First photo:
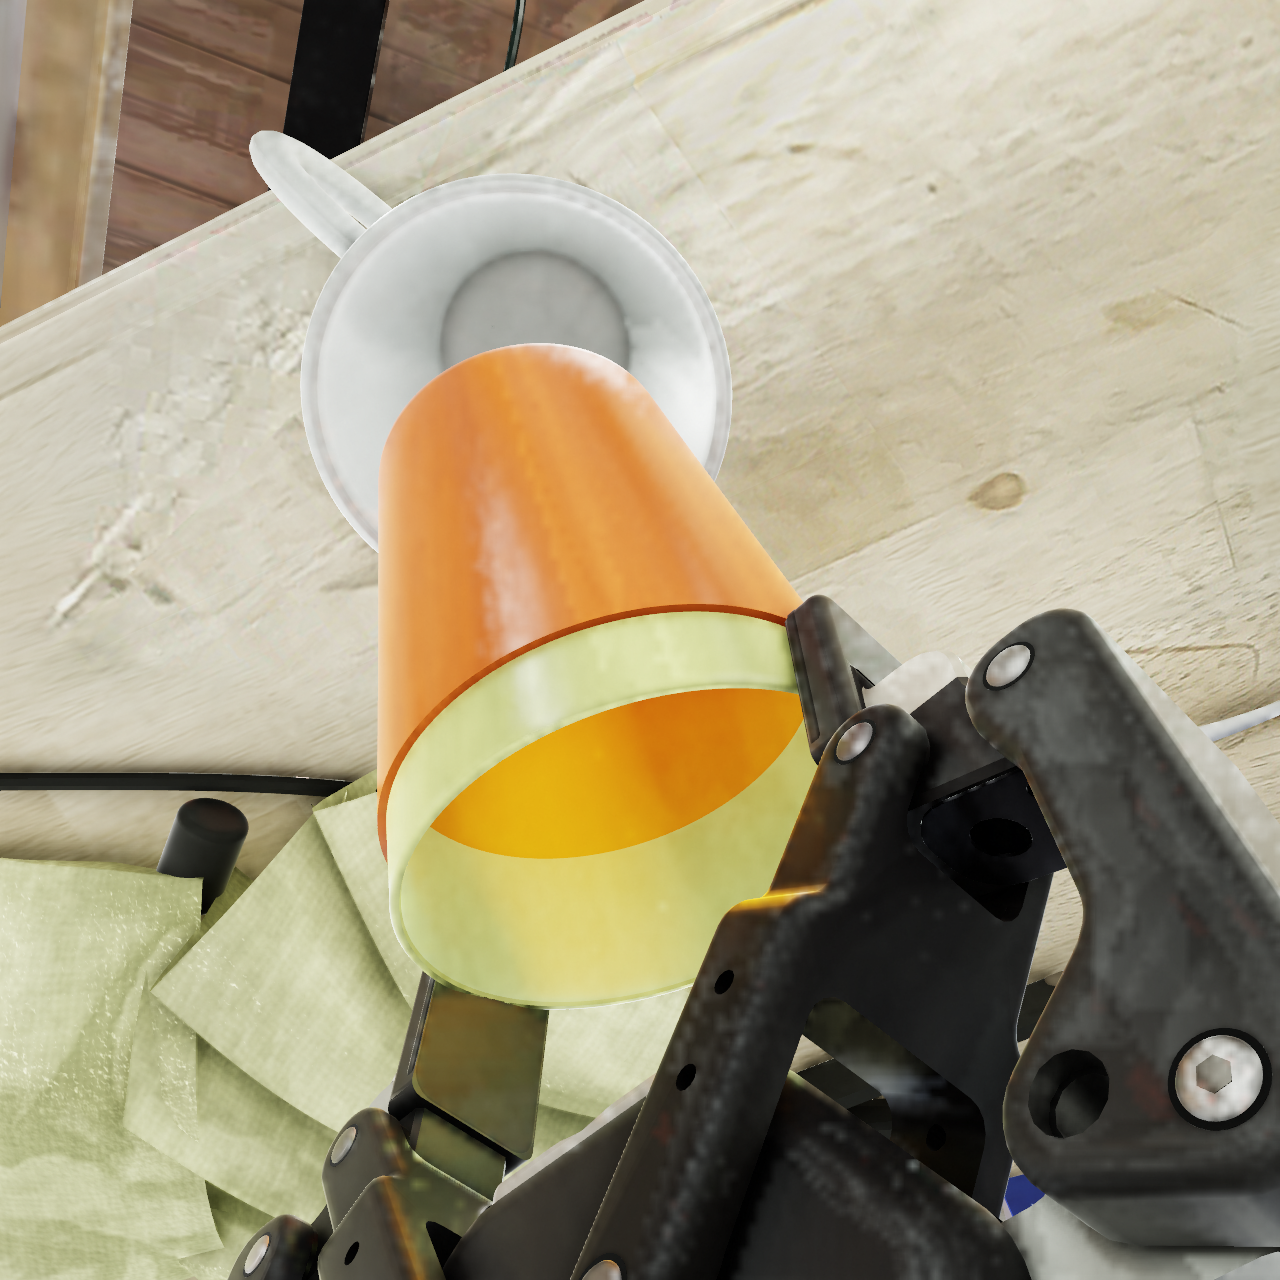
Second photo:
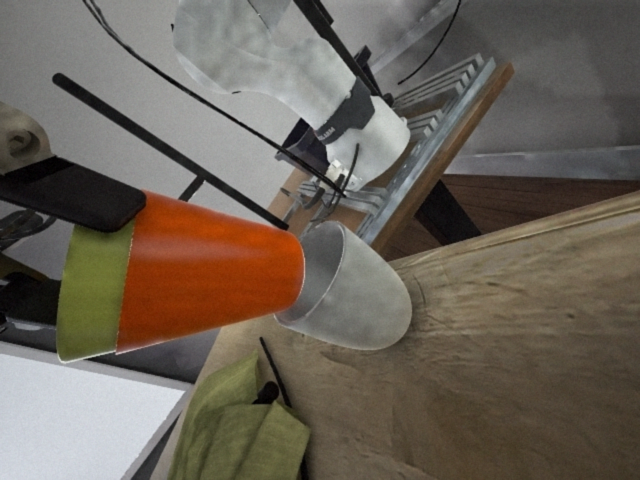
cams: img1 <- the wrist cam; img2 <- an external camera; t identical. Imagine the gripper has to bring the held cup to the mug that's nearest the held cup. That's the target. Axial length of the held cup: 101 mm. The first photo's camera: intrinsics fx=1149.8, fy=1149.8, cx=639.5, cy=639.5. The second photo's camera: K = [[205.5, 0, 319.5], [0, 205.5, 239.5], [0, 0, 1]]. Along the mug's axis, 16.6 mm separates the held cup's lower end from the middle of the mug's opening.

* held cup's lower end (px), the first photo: (524, 468)
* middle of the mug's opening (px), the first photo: (518, 405)
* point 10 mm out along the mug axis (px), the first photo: (516, 413)
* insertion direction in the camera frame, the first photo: [-0.05, -0.35, 0.93]
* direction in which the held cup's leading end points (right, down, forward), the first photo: [-0.26, -0.68, 0.69]
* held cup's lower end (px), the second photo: (282, 269)
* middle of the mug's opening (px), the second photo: (304, 267)
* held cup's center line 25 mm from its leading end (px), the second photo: (251, 269)
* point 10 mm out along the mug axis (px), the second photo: (295, 262)
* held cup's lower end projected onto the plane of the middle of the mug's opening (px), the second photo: (299, 279)
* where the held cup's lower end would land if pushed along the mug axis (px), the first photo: (528, 451)
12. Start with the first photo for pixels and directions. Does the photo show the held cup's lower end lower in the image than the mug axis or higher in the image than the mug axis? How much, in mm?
lower, 10.0 mm
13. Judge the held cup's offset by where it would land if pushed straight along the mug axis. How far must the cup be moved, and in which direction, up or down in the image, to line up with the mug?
10.0 mm up
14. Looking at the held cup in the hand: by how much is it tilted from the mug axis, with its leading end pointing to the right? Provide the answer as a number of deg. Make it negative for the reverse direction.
-12
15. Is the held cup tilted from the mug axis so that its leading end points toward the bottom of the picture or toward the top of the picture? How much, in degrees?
up, 23°
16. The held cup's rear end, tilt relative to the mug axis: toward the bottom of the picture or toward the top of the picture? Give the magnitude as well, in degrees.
down, 23°
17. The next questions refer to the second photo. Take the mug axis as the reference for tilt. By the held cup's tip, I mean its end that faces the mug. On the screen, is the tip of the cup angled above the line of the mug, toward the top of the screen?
Yes
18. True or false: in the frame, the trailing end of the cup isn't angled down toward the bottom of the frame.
False
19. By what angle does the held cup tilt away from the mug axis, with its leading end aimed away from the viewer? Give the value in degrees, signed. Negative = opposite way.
14
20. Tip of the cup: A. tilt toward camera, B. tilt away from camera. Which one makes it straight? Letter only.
A
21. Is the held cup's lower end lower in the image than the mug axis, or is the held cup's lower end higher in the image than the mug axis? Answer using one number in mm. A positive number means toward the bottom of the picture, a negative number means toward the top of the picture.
9.9
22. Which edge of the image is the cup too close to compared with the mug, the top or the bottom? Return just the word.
bottom
